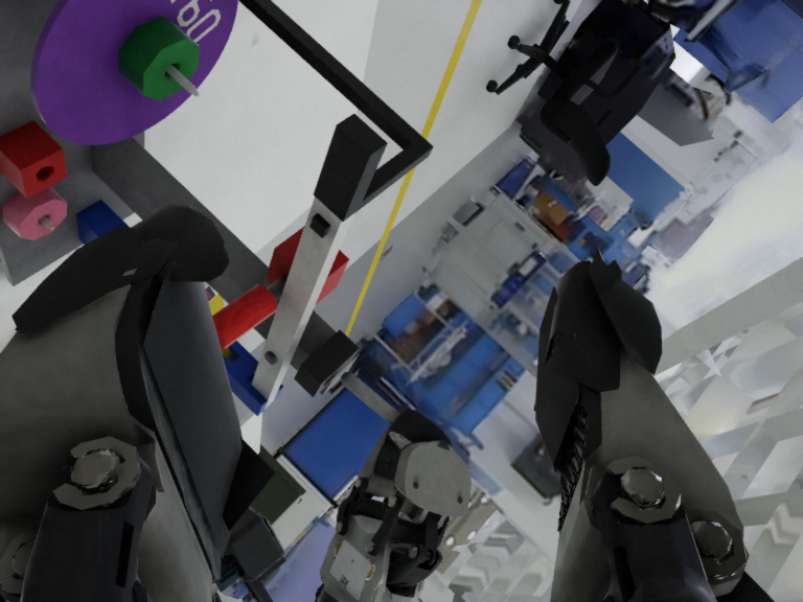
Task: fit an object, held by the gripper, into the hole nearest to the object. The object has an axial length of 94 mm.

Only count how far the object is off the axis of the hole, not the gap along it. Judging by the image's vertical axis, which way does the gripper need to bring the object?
Down
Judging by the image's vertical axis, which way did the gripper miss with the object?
Up
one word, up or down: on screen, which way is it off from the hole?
up
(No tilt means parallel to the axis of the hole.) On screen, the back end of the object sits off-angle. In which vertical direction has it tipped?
Up
